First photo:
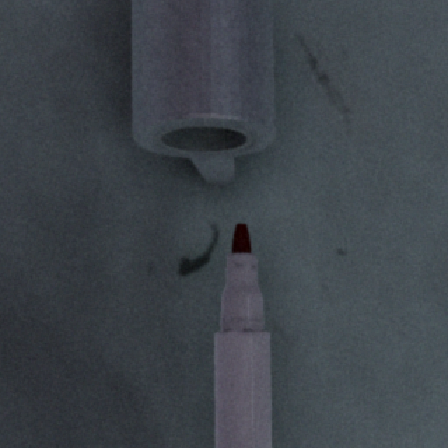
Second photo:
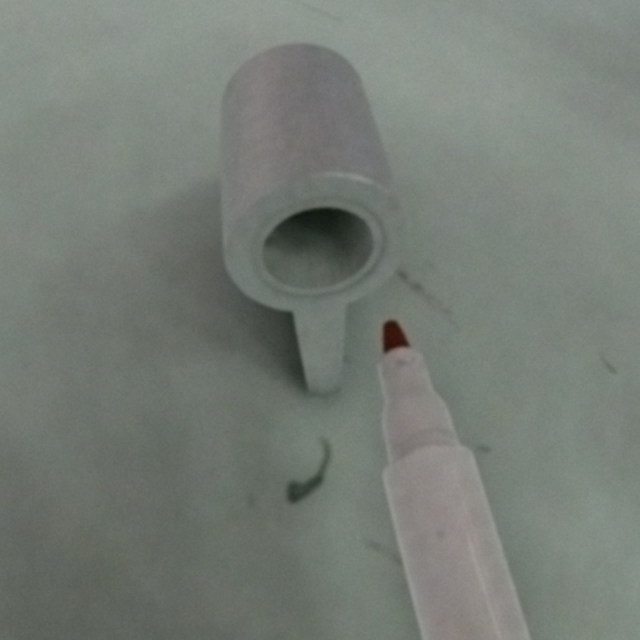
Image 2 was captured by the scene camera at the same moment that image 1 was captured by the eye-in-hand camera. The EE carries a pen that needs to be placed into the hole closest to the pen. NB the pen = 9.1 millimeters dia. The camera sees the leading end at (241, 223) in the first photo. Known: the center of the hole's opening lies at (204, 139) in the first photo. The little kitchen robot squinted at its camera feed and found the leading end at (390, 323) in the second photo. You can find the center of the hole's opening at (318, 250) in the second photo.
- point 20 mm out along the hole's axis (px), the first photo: (206, 255)
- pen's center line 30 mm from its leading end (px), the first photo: (243, 404)
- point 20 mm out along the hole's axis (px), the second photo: (343, 376)
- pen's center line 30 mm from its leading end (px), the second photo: (459, 578)
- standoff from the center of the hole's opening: 15.1 mm
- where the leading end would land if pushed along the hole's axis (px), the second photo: (365, 233)
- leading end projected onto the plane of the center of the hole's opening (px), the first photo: (239, 135)

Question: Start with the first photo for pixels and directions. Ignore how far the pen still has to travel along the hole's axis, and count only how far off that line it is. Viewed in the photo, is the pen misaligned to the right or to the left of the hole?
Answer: Right

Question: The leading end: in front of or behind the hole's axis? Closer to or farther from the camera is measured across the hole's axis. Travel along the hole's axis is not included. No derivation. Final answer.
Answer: in front

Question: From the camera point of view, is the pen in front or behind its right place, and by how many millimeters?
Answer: In front, 2.5 mm

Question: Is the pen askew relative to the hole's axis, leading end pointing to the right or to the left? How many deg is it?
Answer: right, 0.5°

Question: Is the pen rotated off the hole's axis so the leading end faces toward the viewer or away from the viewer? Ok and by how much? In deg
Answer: toward, 0.4°
